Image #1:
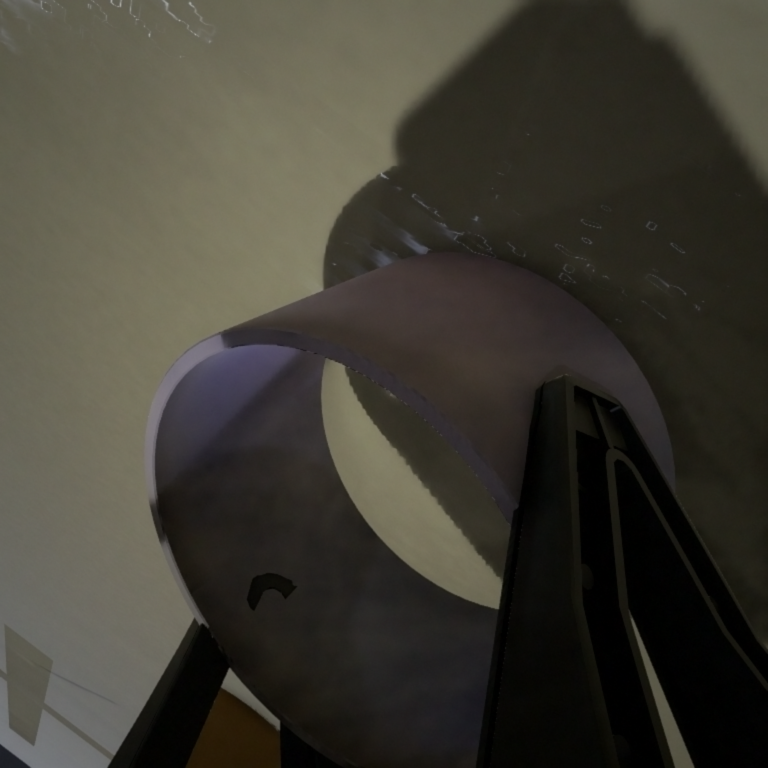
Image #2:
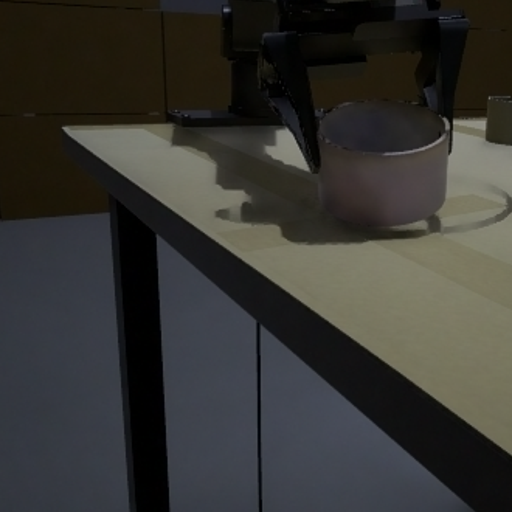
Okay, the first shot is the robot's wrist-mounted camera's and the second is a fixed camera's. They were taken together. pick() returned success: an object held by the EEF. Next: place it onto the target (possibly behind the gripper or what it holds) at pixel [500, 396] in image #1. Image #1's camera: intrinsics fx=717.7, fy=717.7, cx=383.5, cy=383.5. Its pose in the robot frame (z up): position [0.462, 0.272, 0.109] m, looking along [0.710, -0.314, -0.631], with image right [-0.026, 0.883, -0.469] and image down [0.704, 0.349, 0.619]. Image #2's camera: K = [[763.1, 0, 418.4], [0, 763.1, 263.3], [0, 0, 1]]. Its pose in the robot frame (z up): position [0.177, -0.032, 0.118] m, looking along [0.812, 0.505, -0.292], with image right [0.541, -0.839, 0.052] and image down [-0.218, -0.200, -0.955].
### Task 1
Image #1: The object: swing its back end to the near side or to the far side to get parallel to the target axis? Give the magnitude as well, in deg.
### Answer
13° to the far side

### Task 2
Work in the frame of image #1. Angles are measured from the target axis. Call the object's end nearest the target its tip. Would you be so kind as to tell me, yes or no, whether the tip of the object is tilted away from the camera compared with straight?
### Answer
Yes

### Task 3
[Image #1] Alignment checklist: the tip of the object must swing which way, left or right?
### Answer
left

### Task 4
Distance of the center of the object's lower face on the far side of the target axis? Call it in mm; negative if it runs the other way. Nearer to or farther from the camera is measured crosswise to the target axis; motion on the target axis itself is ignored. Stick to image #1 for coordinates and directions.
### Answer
2

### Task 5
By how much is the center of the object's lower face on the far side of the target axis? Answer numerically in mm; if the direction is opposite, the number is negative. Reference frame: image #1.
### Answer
2
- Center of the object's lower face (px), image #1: (467, 450)
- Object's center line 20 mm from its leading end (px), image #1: (414, 495)
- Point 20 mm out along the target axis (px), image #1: (464, 459)
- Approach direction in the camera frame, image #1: [0.47, -0.62, 0.63]
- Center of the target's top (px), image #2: (379, 217)
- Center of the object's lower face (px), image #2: (382, 193)
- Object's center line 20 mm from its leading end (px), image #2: (382, 165)
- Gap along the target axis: 16 mm
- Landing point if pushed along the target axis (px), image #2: (381, 217)
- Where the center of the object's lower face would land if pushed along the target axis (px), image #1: (496, 400)

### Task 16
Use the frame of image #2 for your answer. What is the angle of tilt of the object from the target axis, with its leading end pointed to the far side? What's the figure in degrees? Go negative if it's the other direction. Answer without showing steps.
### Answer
18
